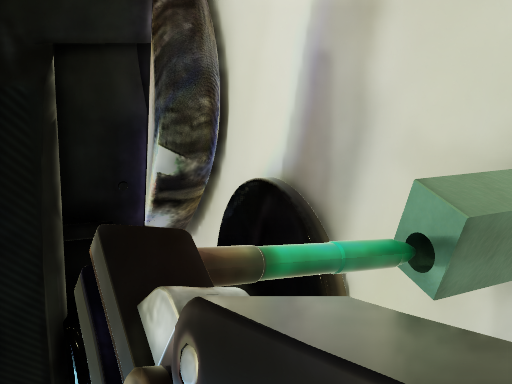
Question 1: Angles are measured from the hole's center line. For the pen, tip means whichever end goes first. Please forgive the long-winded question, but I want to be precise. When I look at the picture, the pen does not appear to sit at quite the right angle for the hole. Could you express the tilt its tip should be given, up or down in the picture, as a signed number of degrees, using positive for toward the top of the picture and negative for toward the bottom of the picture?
+4°

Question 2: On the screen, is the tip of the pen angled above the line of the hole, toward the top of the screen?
No

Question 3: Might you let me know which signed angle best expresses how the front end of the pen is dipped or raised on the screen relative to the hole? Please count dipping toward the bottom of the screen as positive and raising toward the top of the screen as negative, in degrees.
+4°

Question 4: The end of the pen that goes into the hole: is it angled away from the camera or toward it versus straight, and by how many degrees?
Away from the camera, 13°

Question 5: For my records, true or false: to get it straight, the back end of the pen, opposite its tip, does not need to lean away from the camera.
False

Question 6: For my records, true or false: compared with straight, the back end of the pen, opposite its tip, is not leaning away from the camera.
True

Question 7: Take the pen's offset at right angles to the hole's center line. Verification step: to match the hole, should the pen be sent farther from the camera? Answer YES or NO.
NO

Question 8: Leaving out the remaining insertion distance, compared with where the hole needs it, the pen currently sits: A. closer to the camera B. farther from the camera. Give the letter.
B

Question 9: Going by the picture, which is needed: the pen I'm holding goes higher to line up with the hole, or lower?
lower

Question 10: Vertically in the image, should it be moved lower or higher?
Lower
